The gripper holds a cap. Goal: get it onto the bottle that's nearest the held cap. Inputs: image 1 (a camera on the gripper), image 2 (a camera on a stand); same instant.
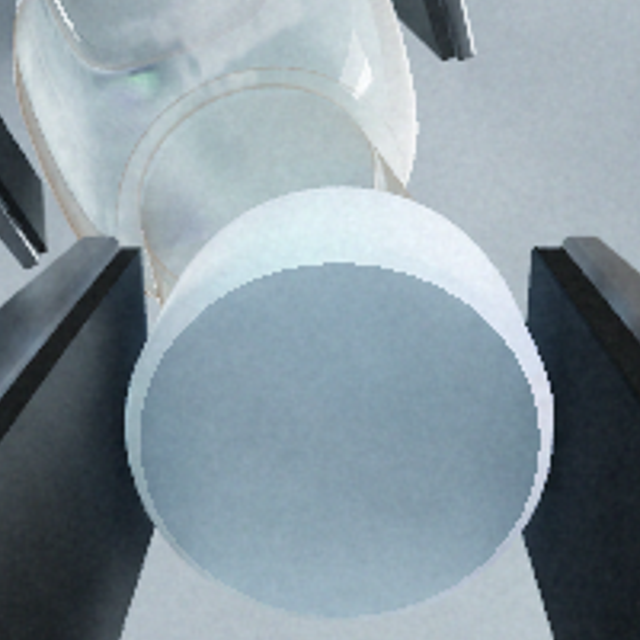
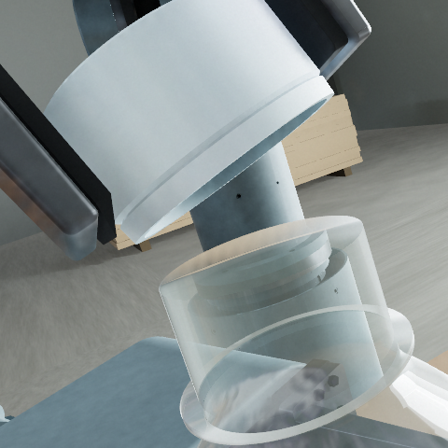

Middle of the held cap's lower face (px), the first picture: (340, 363)
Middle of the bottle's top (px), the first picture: (303, 288)
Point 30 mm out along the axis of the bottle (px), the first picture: (387, 466)
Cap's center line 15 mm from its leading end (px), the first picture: (339, 428)
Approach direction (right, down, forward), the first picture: [-0.29, -0.59, 0.75]
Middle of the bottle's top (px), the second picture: (263, 251)
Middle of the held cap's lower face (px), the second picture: (239, 167)
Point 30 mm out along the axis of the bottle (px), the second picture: (203, 65)
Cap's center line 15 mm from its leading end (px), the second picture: (174, 88)
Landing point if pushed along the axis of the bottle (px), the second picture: (266, 251)
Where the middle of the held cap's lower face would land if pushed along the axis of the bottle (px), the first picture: (306, 290)
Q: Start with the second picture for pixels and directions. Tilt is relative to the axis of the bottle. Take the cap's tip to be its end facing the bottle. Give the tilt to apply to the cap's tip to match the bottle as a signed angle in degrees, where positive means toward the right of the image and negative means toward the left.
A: -21.1°
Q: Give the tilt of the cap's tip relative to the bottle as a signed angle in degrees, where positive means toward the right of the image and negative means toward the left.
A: +21.1°
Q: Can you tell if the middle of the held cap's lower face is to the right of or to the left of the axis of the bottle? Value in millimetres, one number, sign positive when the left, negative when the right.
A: -0.4
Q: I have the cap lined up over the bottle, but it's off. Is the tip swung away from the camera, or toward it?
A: Toward the camera.
